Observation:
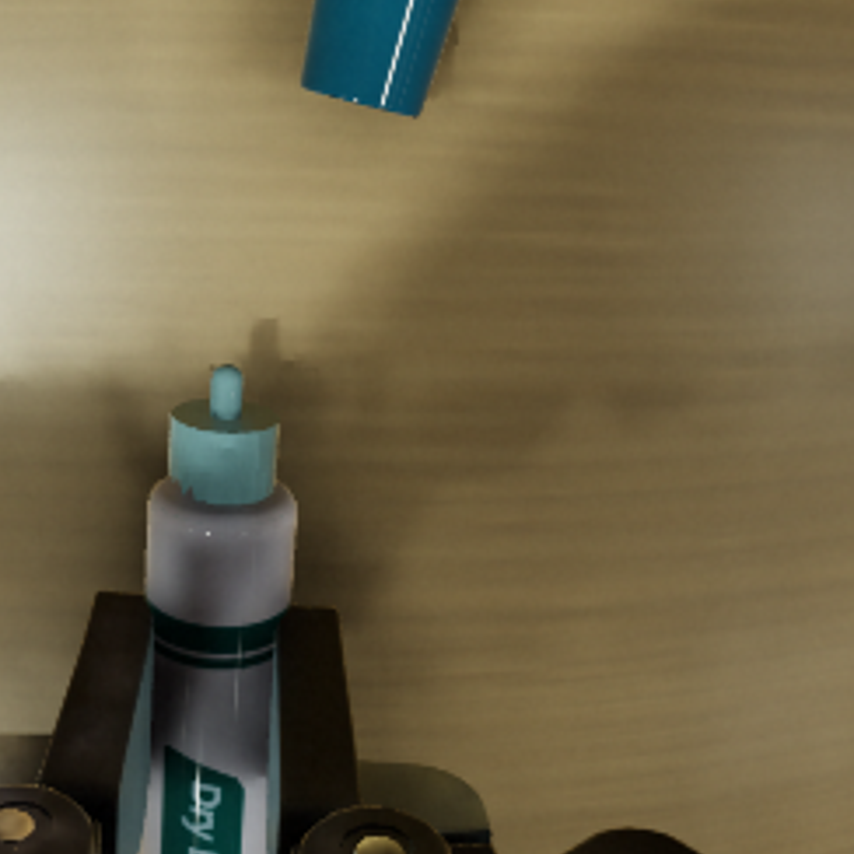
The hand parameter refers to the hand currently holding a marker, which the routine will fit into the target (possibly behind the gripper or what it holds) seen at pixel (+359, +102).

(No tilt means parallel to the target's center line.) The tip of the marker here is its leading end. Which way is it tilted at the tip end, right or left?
left
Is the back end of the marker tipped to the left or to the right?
right
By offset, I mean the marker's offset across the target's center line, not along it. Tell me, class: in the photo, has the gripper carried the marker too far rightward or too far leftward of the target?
It has carried it too far leftward.
